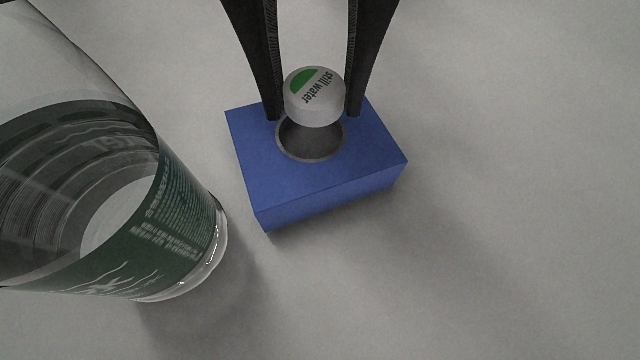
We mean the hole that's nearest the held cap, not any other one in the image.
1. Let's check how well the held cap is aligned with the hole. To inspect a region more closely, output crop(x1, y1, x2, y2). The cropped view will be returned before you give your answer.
crop(270, 80, 380, 190)
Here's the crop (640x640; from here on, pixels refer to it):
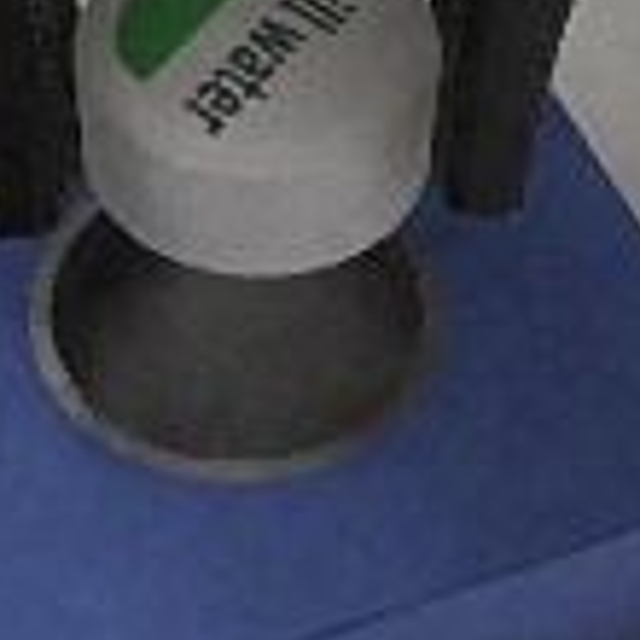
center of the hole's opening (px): (237, 304)
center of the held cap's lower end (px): (257, 140)
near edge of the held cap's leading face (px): (257, 277)
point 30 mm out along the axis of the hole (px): (236, 66)
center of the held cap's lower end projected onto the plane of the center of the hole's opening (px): (255, 262)
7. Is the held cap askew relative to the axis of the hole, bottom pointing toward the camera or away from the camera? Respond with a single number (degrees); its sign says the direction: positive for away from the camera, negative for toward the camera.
0
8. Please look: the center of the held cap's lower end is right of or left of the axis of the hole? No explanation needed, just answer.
right
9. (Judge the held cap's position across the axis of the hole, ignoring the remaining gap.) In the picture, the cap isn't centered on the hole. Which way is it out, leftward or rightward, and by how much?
Rightward, 1.8 mm
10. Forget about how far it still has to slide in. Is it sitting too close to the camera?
No
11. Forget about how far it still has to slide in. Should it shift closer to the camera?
Yes
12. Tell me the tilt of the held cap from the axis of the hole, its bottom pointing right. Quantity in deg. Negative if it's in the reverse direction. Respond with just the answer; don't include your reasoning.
0
